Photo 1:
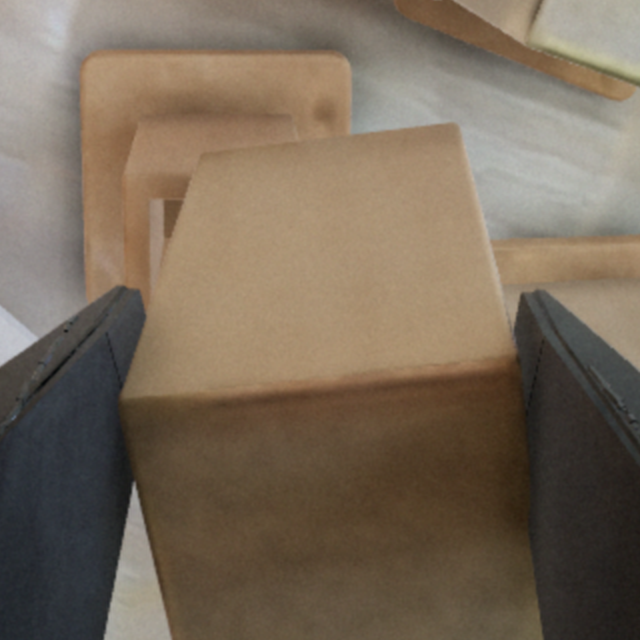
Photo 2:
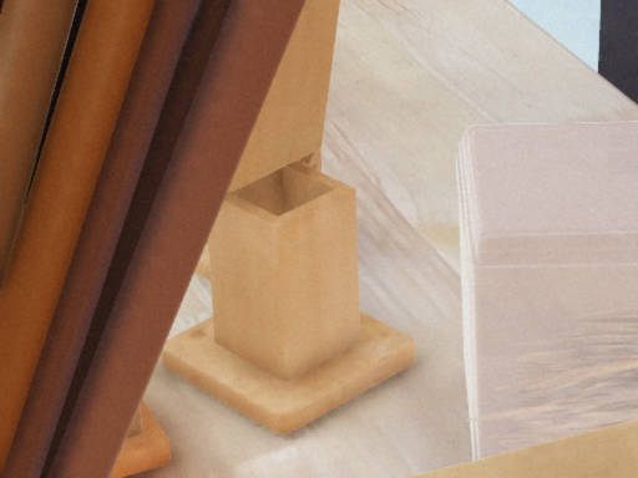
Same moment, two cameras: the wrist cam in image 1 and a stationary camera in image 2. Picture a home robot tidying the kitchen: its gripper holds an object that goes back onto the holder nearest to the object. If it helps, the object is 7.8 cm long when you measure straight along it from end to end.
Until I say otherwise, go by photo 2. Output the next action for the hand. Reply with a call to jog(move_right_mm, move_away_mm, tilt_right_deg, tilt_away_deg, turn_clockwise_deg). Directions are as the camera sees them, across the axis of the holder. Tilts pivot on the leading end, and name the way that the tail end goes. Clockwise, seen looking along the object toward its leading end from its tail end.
jog(16.0, -14.2, -8, 0, 9)
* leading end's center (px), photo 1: (345, 257)
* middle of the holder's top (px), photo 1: (216, 261)
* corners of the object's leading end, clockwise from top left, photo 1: (196, 152), (459, 118), (486, 356), (240, 385)
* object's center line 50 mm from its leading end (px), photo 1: (345, 415)
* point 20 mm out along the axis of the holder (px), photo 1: (216, 300)
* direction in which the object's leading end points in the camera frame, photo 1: [0.01, -0.35, 0.94]
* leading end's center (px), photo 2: (221, 143)
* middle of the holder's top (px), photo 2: (280, 188)
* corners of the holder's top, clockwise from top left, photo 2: (201, 189), (282, 152), (358, 188), (277, 227)
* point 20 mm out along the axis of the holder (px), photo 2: (277, 125)
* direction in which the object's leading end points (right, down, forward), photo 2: [-0.11, 0.87, 0.49]
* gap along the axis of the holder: 8.2 mm
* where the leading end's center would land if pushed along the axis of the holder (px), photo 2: (222, 168)
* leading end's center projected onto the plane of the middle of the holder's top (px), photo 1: (341, 243)

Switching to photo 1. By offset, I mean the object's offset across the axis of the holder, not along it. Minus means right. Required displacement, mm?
21.4 mm

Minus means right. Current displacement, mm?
-21.4 mm
